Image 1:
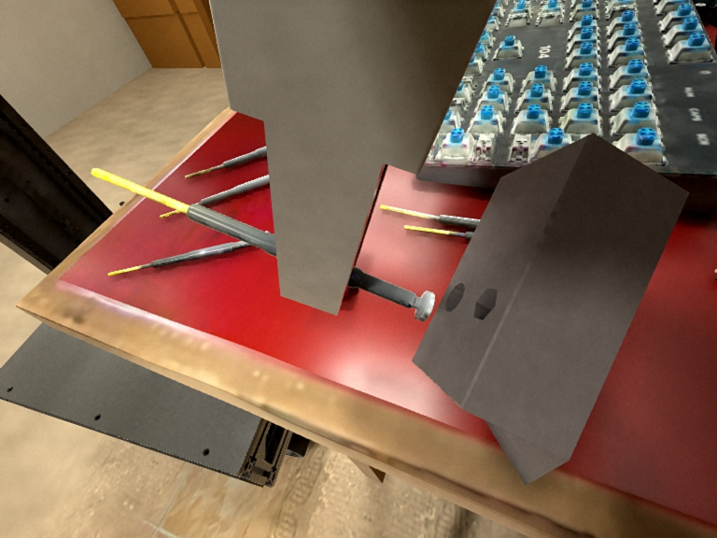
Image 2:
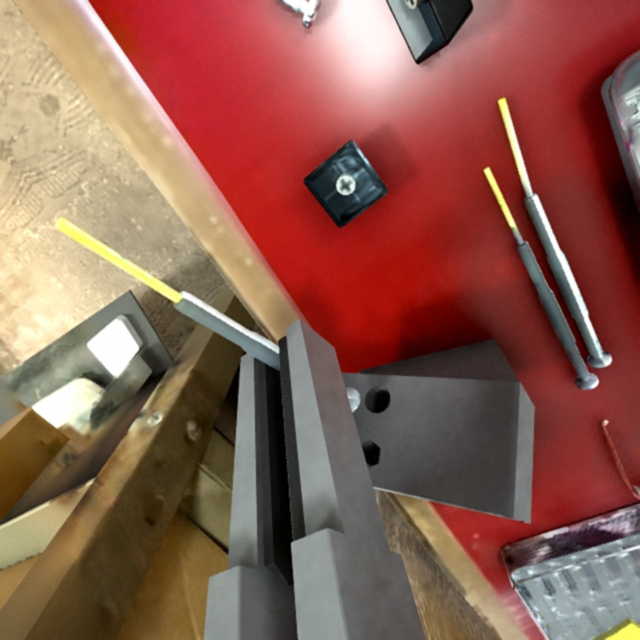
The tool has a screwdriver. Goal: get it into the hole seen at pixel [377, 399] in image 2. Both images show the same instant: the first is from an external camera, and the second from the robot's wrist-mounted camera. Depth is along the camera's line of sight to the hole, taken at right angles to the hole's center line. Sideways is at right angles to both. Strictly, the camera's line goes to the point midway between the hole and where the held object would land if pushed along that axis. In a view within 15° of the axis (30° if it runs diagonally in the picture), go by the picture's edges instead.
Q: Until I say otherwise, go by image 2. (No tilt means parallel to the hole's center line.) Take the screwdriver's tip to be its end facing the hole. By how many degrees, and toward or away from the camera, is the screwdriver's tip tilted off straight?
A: 6 degrees, toward the camera.
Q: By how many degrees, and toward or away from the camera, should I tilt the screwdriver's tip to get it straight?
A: 6 degrees, away from the camera.
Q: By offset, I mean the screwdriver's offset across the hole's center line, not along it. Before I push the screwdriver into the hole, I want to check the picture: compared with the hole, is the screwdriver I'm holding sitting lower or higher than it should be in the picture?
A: lower
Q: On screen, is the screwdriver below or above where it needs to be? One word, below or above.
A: below
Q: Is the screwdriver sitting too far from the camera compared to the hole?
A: Yes
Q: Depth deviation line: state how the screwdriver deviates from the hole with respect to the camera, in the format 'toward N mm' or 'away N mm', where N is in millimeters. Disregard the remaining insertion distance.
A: away 3.9 mm
